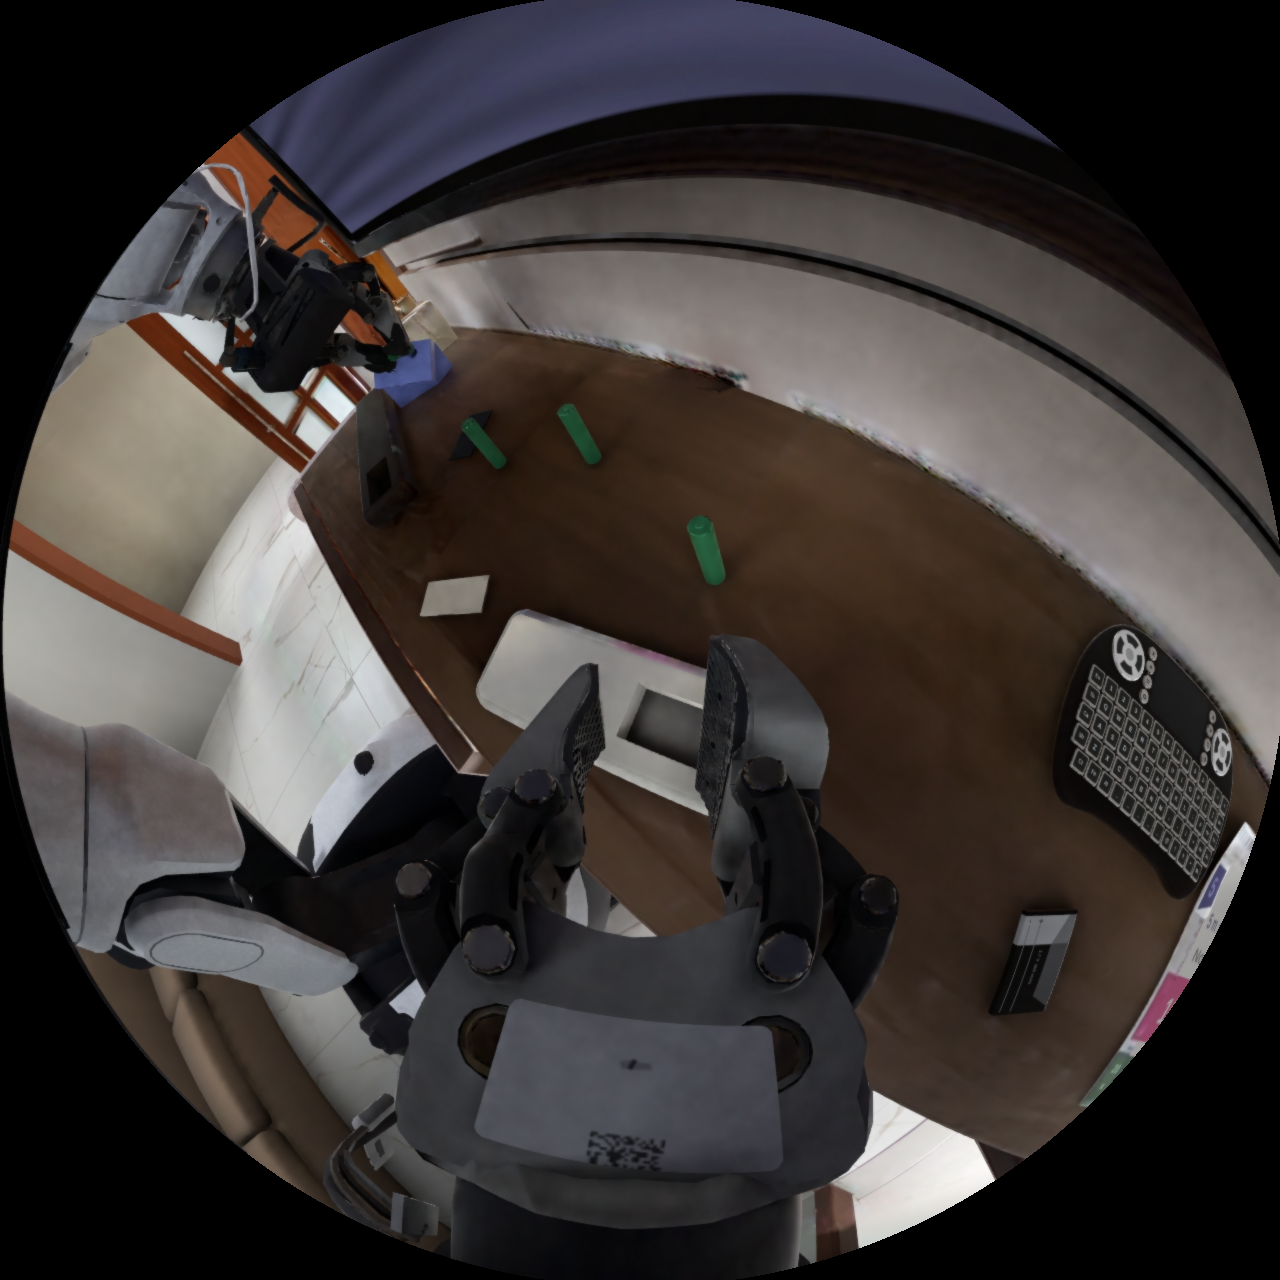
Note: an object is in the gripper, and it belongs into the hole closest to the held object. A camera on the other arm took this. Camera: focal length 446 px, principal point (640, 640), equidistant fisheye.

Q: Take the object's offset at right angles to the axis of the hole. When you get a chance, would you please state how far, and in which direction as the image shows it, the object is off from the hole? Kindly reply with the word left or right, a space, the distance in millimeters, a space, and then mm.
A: right 3 mm
